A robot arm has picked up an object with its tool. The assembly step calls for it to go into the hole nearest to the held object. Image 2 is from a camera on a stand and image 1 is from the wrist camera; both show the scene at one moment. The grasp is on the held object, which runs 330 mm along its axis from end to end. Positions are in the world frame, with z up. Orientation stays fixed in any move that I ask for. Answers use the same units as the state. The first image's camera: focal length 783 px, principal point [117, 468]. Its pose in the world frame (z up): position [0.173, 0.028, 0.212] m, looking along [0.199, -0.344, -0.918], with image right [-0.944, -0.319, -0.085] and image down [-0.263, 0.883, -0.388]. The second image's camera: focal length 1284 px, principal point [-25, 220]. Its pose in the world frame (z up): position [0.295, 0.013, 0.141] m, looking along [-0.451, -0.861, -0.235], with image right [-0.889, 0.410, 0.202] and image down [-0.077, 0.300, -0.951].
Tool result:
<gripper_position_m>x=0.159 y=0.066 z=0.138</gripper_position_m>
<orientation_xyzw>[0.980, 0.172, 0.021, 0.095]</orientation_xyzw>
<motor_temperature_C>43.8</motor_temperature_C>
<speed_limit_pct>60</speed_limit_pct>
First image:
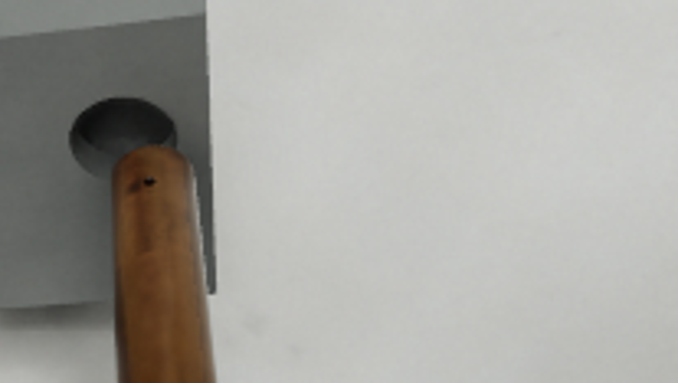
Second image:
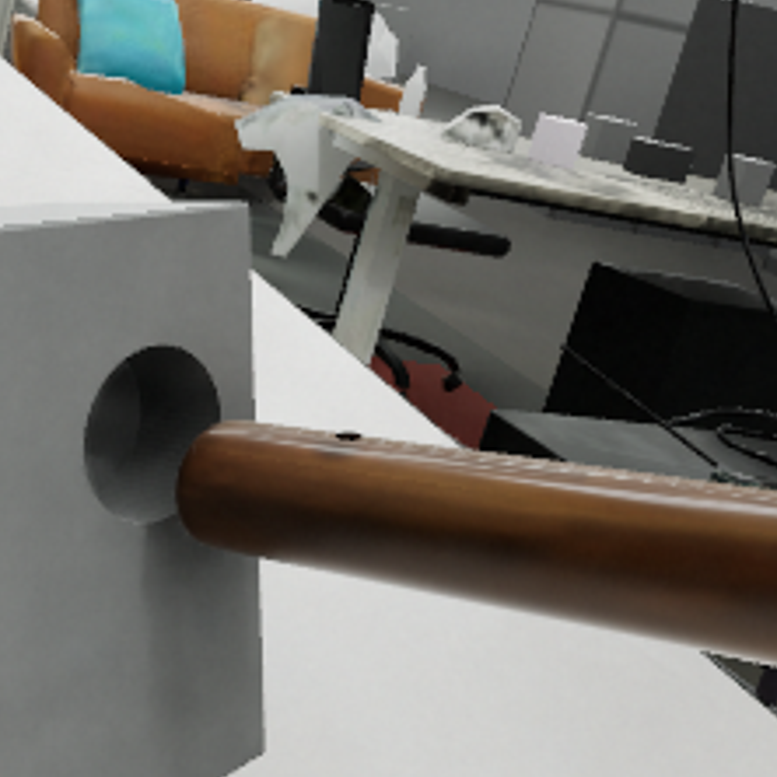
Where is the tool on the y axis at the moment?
0.066 m
